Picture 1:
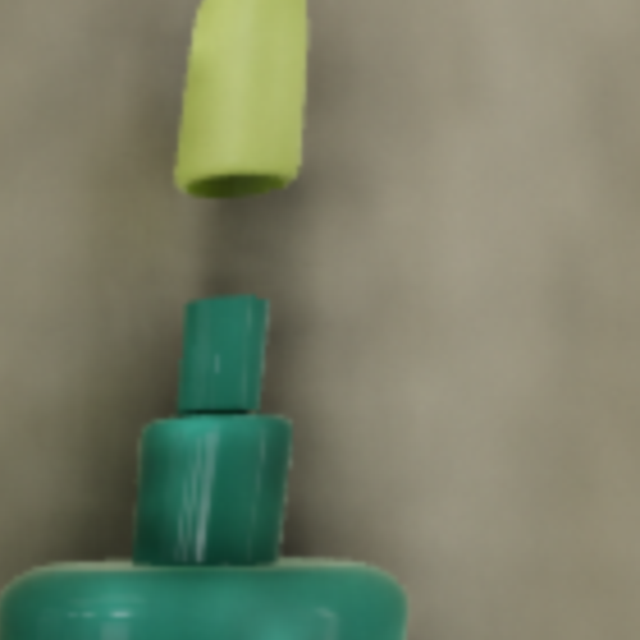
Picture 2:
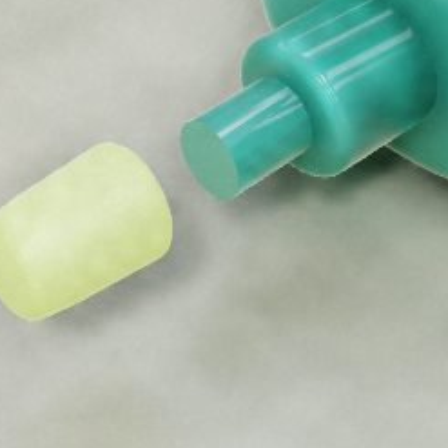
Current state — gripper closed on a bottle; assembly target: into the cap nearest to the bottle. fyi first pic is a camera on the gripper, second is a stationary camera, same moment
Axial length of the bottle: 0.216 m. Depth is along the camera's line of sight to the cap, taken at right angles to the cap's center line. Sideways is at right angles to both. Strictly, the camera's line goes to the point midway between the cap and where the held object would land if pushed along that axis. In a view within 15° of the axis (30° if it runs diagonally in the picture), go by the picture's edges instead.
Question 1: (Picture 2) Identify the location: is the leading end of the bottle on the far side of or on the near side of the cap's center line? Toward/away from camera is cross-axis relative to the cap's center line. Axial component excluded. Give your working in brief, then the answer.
Picture 2: leading end at (208, 160), cap at (135, 196)
Picture 1: leading end at (226, 303), cap at (235, 185)
Let g be the gap along the axis, d the offset away from picture 2's camera, and s the offset downward in picture 2
s ≈ 0.5 mm
In picture 2 it looks 8.0 mm out along the axis: 0.89 g - 0.46 d = 8.0
In picture 1 it looks 9.9 mm out along the axis: 0.98 g + 0.17 d + 0.07 s = 9.9
Solving: g = 9.8 mm, d = 1.6 mm
Answer: far side

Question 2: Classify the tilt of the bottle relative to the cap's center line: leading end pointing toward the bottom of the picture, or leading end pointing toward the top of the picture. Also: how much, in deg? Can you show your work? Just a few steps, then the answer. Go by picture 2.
Leading end at (208, 160)
30 mm back along its center line: (410, 36)
If it were straight, that would be at (410, 41)
The difference has a component of 4.4 px toward the top of the picture
At about 9.14 px/mm, that's 4.4 / 9.14 = 0.5 mm
Its tail end leans asin(0.5 / 30) = 1° that way, so its leading end points toward the bottom of the picture
Answer: down, 1°

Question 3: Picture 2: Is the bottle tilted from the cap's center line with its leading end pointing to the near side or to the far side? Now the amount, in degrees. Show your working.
Leading end at (208, 160)
30 mm back along its center line: (410, 36)
If it were straight, that would be at (410, 41)
The difference has a component of 3.2 px to the near side
At about 5.88 px/mm, that's 3.2 / 5.88 = 0.5 mm
Its tail end leans asin(0.5 / 30) = 1° that way, so its leading end points to the far side
Answer: far side, 1°
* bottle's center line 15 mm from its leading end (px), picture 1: (212, 463)
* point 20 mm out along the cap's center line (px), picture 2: (287, 107)
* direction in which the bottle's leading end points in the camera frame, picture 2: [-0.75, 0.37, -0.54]
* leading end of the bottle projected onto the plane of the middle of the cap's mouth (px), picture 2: (131, 205)
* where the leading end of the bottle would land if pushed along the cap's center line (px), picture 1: (236, 189)

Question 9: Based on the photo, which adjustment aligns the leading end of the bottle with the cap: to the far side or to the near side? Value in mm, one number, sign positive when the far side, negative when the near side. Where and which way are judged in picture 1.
-1.7
